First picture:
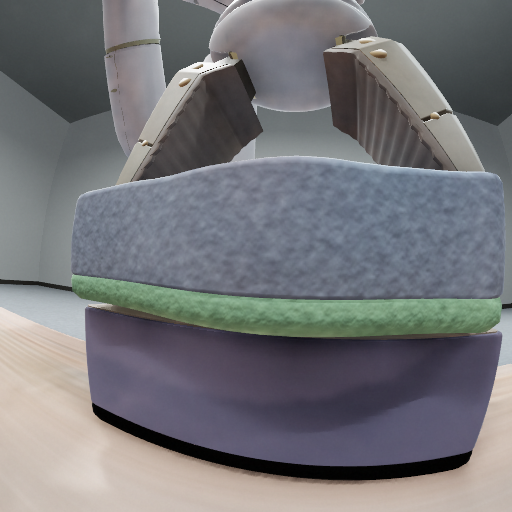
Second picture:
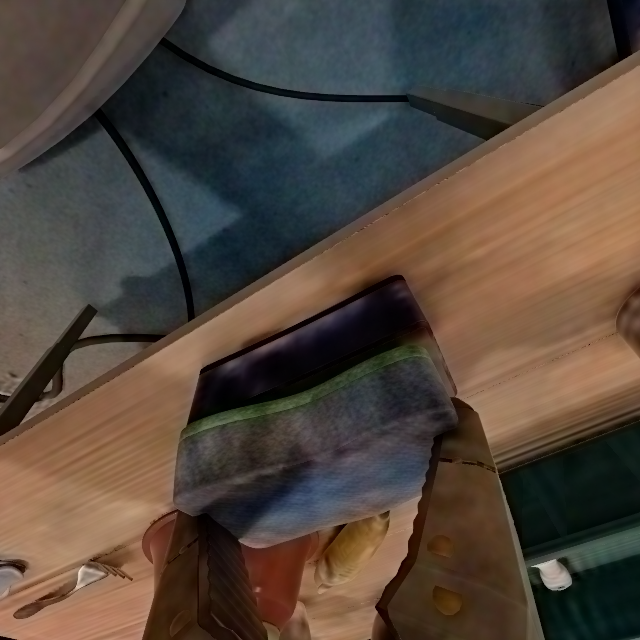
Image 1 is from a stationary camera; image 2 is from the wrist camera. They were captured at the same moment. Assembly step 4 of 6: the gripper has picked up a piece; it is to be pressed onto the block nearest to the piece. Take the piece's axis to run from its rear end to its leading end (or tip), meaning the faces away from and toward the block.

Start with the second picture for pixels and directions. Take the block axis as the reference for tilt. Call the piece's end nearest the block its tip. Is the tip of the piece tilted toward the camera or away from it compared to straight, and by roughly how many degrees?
Toward the camera, 5.8°
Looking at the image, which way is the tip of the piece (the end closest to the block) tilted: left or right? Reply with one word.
left
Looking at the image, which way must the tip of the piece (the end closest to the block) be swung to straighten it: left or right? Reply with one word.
right
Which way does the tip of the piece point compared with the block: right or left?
Left
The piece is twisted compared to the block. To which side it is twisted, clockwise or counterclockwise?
Clockwise
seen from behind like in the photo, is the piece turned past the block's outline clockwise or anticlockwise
clockwise
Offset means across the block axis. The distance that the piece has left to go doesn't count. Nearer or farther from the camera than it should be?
farther
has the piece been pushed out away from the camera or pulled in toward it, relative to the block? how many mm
pushed out away from the camera, 2.8 mm
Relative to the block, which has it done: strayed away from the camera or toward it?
away
